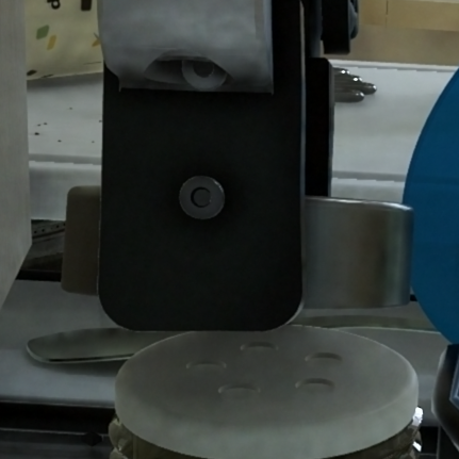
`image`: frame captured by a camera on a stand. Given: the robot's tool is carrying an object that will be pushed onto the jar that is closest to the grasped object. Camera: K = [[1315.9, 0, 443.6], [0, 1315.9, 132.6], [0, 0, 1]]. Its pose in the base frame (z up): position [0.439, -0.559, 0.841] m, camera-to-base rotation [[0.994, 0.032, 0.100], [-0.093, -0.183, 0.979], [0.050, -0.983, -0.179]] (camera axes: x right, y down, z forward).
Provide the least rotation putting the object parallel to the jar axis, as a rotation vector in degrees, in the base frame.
[15, -2, 0]
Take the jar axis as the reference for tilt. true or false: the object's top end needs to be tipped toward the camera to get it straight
true
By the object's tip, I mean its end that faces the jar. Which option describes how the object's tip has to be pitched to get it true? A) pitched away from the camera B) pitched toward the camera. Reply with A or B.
A
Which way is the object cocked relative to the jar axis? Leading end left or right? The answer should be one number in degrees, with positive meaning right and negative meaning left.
-2
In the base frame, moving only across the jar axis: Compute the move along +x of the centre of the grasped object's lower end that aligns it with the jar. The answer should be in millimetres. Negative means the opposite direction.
4.2
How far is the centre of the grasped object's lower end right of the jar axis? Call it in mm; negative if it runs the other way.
-4.2
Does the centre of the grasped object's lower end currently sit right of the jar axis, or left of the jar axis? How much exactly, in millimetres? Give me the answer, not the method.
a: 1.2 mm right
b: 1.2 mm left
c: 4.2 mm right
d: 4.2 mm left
d
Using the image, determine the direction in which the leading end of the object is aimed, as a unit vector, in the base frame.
[-0.03, -0.25, -0.97]
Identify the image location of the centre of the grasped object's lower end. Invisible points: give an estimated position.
(238, 297)
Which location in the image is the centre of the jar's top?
(269, 368)
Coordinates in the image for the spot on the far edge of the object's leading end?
(239, 289)
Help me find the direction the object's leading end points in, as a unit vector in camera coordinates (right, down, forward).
[-0.05, 1.00, -0.08]
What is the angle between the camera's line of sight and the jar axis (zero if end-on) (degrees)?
69 deg
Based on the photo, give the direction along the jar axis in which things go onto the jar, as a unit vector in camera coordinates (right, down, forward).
[-0.05, 0.98, 0.18]
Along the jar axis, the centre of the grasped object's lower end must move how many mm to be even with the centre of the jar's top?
9.7 mm
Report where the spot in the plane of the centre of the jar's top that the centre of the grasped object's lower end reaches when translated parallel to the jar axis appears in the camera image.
(236, 368)
